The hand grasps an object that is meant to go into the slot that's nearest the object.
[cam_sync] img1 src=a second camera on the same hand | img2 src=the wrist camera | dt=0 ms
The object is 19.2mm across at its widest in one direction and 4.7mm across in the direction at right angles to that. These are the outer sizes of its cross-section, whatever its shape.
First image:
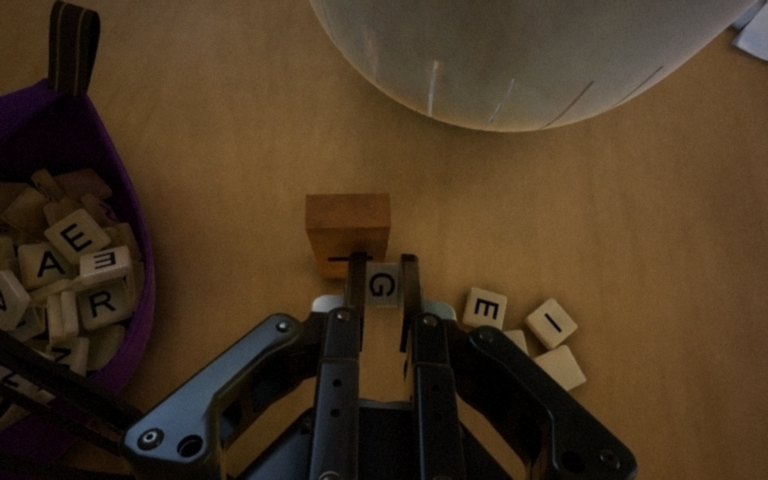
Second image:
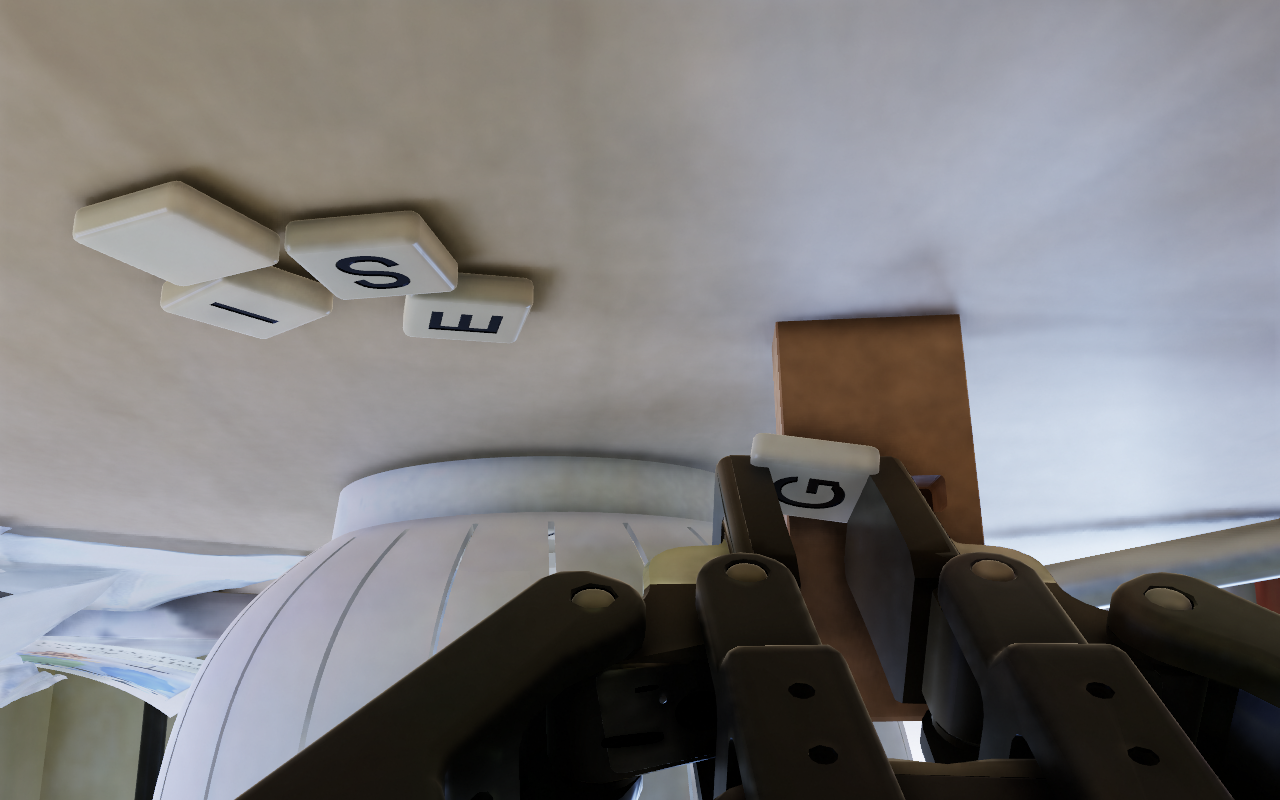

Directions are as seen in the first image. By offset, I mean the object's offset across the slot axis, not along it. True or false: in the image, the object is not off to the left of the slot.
True
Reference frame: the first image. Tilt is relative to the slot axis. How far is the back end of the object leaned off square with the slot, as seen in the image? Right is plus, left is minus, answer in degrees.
-4°
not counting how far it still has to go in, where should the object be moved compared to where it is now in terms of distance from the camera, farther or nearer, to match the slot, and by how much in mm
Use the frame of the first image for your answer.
farther, 1.8 mm
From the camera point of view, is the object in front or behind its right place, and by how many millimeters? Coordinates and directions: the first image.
In front, 1.8 mm
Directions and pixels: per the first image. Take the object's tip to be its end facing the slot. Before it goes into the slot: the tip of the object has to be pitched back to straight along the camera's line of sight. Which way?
Away from the lens
